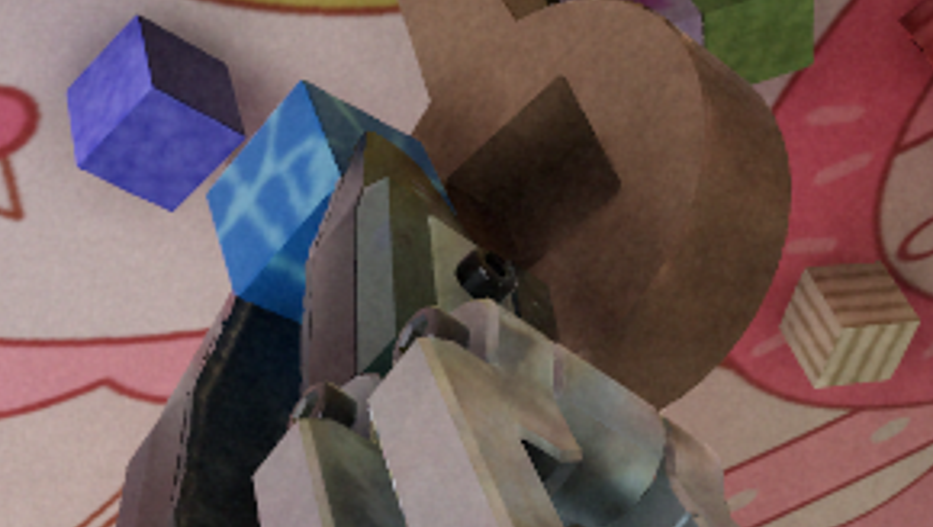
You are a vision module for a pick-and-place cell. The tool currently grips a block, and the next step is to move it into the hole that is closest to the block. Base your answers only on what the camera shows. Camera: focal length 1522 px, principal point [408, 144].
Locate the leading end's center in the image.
[395, 246]

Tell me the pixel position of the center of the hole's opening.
[528, 184]

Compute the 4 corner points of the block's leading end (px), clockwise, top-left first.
[424, 140], [473, 241], [366, 357], [327, 250]

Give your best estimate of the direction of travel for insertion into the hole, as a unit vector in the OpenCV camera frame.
[0.68, 0.40, 0.61]

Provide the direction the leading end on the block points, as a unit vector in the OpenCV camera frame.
[0.73, 0.39, 0.56]

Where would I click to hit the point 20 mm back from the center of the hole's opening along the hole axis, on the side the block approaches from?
[416, 116]

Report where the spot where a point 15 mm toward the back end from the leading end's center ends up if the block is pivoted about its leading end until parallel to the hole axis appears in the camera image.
[306, 199]

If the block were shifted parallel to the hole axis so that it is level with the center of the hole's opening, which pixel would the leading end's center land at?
[441, 270]

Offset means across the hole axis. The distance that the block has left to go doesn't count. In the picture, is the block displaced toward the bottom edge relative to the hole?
Yes

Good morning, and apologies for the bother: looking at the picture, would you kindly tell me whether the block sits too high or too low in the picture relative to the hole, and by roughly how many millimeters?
Too low, by 14.6 mm

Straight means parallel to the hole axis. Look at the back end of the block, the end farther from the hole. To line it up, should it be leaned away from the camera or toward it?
Toward it

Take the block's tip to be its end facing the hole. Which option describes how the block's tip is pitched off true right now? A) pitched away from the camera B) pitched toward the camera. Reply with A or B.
B

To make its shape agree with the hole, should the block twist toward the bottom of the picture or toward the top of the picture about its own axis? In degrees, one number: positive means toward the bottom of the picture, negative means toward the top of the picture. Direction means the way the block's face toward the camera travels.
4

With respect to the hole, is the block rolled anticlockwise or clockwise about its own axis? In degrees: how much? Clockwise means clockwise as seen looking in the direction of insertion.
Anticlockwise, 4 deg

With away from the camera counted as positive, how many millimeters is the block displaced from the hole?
6.2 mm

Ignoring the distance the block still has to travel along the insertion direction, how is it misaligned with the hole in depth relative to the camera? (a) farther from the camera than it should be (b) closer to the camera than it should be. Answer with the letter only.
a

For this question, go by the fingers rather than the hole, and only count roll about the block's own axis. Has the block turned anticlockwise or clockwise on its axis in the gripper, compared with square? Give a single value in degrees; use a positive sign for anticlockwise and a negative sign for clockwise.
2
